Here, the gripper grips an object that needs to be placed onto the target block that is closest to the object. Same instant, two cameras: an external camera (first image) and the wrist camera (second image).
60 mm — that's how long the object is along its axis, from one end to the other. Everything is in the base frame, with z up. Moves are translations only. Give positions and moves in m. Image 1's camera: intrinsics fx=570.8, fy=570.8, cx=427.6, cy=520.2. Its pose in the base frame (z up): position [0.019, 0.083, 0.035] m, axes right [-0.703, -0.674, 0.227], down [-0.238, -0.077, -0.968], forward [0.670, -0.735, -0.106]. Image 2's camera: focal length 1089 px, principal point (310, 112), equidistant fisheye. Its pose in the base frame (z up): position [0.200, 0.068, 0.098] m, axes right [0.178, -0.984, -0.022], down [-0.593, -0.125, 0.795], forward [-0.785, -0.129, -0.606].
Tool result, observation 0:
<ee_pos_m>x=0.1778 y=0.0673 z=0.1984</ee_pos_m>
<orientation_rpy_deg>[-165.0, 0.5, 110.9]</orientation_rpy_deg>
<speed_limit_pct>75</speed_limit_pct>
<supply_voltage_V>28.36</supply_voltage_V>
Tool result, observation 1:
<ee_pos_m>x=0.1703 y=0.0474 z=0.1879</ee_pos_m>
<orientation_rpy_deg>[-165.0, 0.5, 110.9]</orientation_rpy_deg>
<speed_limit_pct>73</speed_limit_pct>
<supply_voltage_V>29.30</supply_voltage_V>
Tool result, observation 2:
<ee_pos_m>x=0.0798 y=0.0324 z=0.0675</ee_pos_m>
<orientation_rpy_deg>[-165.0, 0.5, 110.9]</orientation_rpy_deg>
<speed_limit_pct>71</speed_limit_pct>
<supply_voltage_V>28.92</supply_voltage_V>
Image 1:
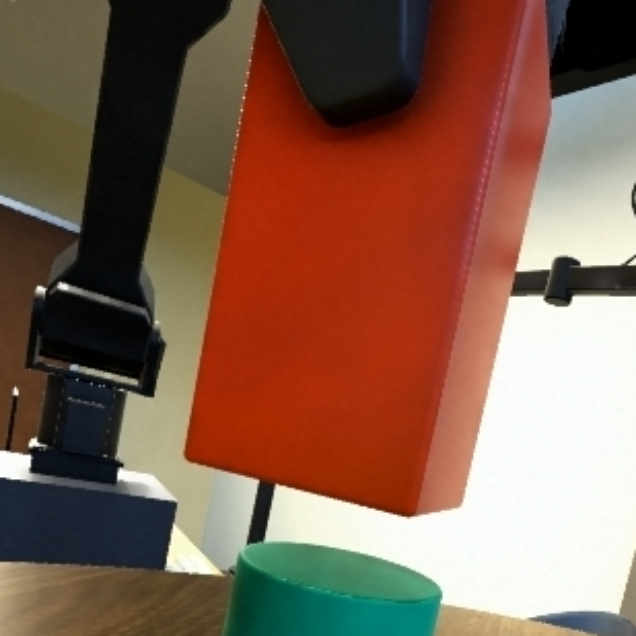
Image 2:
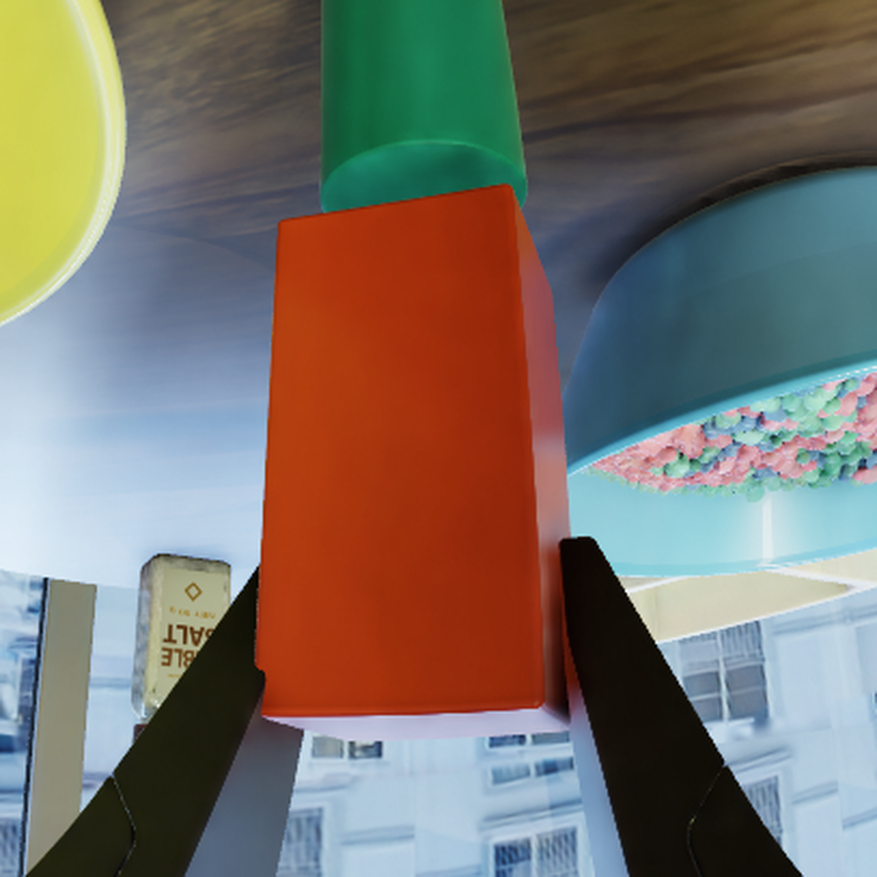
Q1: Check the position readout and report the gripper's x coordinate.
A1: 0.0798 m
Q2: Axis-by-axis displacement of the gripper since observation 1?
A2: x=-0.0905 y=-0.0150 z=-0.1204
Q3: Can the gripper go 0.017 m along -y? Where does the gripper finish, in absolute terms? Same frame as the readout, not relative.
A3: x=0.0798 y=0.0154 z=0.0675
